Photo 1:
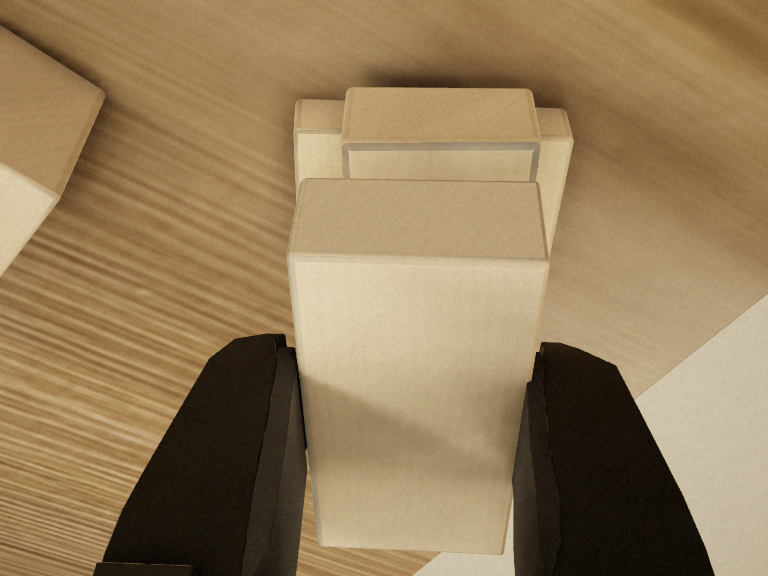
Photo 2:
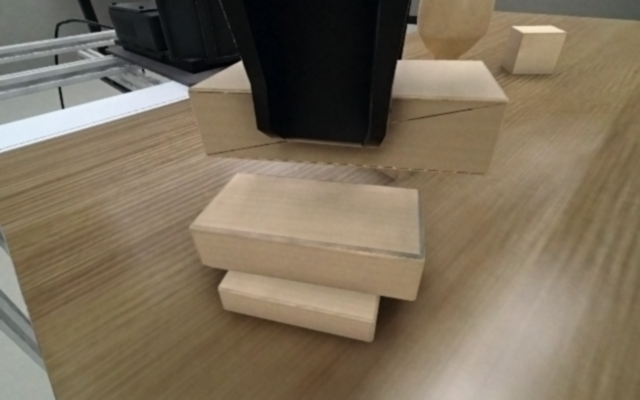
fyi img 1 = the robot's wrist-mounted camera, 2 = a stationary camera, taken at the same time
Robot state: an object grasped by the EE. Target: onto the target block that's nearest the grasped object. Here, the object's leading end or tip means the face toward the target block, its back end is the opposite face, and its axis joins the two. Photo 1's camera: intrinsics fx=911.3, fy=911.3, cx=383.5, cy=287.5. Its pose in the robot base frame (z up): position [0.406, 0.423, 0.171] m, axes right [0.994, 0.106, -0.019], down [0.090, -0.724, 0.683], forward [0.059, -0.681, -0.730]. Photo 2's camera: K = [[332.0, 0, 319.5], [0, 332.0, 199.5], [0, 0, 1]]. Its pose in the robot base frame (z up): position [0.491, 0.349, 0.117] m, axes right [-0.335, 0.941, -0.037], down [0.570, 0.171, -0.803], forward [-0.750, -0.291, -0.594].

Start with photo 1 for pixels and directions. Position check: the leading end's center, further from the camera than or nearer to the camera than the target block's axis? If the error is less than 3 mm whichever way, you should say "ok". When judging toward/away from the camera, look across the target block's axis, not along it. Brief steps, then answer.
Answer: Photo 1: leading end at (415, 346), target block at (435, 295)
Photo 2: leading end at (345, 137), target block at (311, 206)
Let g be the gap along the axis, d the offset away from photo 1's camera, and s the offset to the right in photo 1
s ≈ -3.3 mm
In photo 1 it looks 7.1 mm out along the axis: 0.69 g + 0.72 d + 0.01 s = 7.1
In photo 2 it looks 9.5 mm across the axis (right is positive): -0.97 d - 0.25 s = 9.5
Solving: g = 19.7 mm, d = -8.9 mm
So: nearer

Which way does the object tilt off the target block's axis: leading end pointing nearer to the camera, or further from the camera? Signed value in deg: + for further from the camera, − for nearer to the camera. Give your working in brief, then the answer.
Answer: Leading end at (415, 346)
10 mm back along its center line: (414, 400)
If it were straight, that would be at (415, 399)
The difference has a component of 0.7 px further from the camera
At about 4.75 px/mm, that's 0.7 / 4.75 = 0.1 mm
Its back end leans asin(0.1 / 10) = 1° that way, so its leading end points nearer to the camera
So: -1
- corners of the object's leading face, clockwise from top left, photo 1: (300, 174), (539, 177), (499, 471), (325, 466)
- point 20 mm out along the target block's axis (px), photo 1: (438, 387)
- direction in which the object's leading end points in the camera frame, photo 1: [0.04, -0.69, 0.72]
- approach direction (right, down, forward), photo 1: [0.02, -0.68, 0.73]
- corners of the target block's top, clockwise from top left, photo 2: (233, 169), (423, 187), (426, 259), (185, 227)
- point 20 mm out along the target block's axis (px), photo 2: (306, 140)
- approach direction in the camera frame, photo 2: [0.04, 0.80, 0.59]
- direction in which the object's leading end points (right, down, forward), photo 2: [0.05, 0.81, 0.58]
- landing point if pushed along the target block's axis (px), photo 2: (344, 201)
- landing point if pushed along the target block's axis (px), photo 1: (414, 255)
